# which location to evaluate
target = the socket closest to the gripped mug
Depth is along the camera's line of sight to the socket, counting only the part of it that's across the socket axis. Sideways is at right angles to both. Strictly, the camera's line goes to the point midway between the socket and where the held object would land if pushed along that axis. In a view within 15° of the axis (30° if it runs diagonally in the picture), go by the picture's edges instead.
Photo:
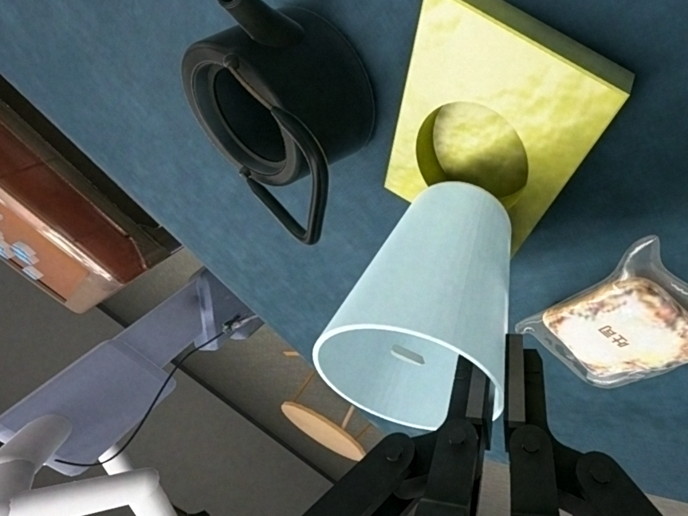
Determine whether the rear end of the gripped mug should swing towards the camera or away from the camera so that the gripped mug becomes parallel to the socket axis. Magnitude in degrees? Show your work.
Leading end at (458, 227)
50 mm back along its center line: (439, 286)
If it were straight, that would be at (419, 282)
The difference has a component of 7.2 px towards the camera
At about 1.19 px/mm, that's 7.2 / 1.19 = 6.1 mm
Its rear end leans asin(6.1 / 50) = 7° that way, so its leading end points away from the camera
Final answer: away, 7°

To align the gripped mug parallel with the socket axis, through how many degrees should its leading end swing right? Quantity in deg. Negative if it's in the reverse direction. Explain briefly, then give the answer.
Leading end at (458, 227)
50 mm back along its center line: (439, 286)
If it were straight, that would be at (419, 282)
The difference has a component of 17.8 px right
At about 1.98 px/mm, that's 17.8 / 1.98 = 9.0 mm
Its rear end leans asin(9.0 / 50) = 10° that way, so its leading end points left
Final answer: 10

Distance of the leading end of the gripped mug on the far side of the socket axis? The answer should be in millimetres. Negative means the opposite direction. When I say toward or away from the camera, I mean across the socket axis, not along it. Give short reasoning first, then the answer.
Leading end at (458, 227), socket at (468, 165)
Gap along the axis ≈ 11.4 mm
Pushed straight in, it lands at (466, 217)
Its miss has a component of 42.1 px away from the camera
Scale that way ≈ 1.36 px/mm
Offset = 42.1 / 1.36 = 31.0 mm
Final answer: 31.0
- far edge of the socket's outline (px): (442, 202)
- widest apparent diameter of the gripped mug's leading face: 104 px
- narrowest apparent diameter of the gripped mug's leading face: 83 px
